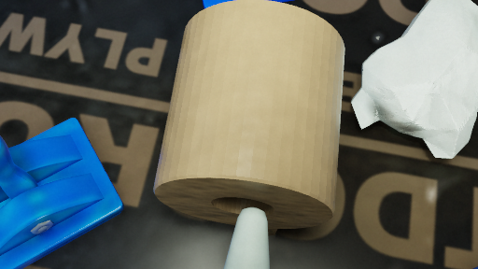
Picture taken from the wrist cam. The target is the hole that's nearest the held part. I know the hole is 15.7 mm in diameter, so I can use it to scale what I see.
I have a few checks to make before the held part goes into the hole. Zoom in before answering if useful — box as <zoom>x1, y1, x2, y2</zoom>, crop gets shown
<zoom>170, 79, 360, 269</zoom>
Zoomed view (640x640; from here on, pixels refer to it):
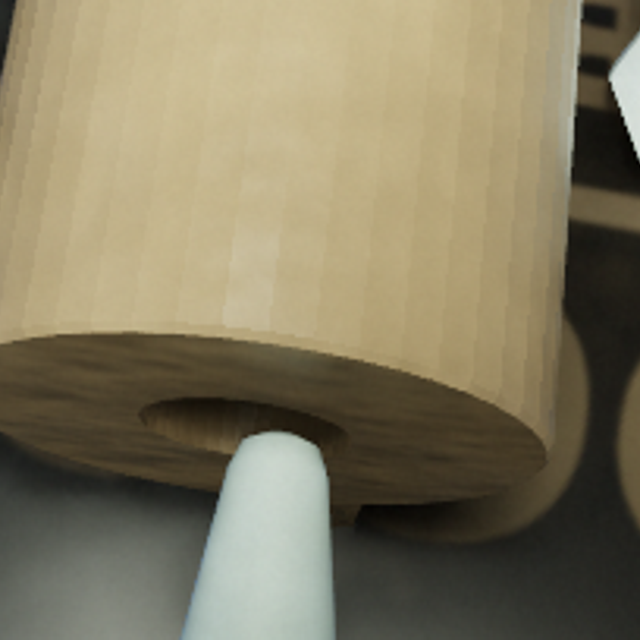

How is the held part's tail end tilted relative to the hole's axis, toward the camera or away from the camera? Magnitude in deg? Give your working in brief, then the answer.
If it were straight, the held part would be seen about 76° from end-on
It's seen about 75° from end-on
Its tail end leans 76 - 75 = 1° toward the camera, so its leading end points away from the camera
Answer: toward, 1 deg

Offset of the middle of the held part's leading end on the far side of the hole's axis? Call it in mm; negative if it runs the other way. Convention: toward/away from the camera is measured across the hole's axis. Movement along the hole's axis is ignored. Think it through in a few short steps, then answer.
Leading end at (281, 436), hole at (245, 429)
Gap along the axis ≈ 3.4 mm
Pushed straight in, it lands at (287, 387)
Its miss has a component of 47.9 px toward the camera
Scale that way ≈ 3.8 px/mm
Offset = 47.9 / 3.8 = 12.6 mm
Answer: -12.6

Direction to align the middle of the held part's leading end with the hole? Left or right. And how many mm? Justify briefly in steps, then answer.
Leading end at (281, 436), hole at (245, 429)
Gap along the axis ≈ 3.4 mm
Pushed straight in, it lands at (287, 387)
Its miss has a component of 36.8 px right
Scale that way ≈ 14.37 px/mm
Offset = 36.8 / 14.37 = 2.6 mm
Answer: left, 2.6 mm

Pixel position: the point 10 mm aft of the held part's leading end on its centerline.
(264, 589)

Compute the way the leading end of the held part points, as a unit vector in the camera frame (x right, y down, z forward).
[0.12, -0.92, 0.38]

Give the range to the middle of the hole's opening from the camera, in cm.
13.4 cm

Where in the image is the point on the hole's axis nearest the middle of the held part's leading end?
(239, 475)

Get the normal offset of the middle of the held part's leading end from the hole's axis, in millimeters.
12.9 mm
